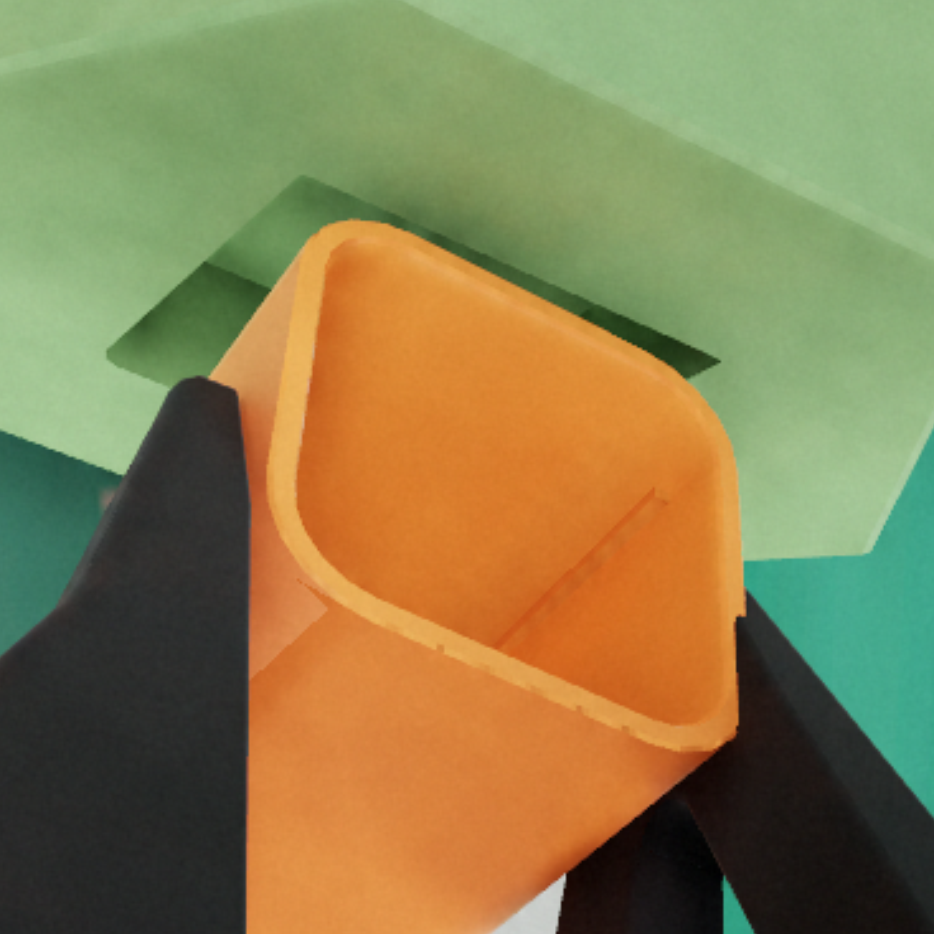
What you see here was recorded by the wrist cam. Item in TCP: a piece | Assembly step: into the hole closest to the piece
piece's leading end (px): [394, 451]
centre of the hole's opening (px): [390, 359]
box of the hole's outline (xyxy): [94, 173, 724, 500]
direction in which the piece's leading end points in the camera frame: [0.07, -0.70, 0.71]
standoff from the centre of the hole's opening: 10.1 mm
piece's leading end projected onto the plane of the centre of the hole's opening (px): [419, 324]
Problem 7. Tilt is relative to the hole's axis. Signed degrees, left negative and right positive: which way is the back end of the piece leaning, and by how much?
+4°
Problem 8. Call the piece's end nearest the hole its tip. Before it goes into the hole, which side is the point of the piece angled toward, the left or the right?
It's angled toward the left.
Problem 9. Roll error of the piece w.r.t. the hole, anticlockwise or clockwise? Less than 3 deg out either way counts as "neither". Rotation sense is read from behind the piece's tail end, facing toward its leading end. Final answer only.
neither
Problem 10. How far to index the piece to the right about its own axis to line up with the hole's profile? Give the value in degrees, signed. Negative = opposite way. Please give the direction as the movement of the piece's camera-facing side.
1
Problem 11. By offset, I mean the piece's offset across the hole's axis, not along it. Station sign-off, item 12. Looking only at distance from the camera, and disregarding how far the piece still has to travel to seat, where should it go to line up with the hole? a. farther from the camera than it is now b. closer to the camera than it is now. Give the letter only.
a
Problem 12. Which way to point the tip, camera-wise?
Toward the camera.
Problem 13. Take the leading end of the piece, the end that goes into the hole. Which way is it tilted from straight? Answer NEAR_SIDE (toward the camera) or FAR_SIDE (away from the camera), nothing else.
FAR_SIDE
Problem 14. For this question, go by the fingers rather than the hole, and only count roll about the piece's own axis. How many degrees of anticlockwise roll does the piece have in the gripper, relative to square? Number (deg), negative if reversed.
-5
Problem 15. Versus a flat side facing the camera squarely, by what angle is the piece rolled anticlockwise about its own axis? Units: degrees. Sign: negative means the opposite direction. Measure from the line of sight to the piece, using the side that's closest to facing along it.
-27
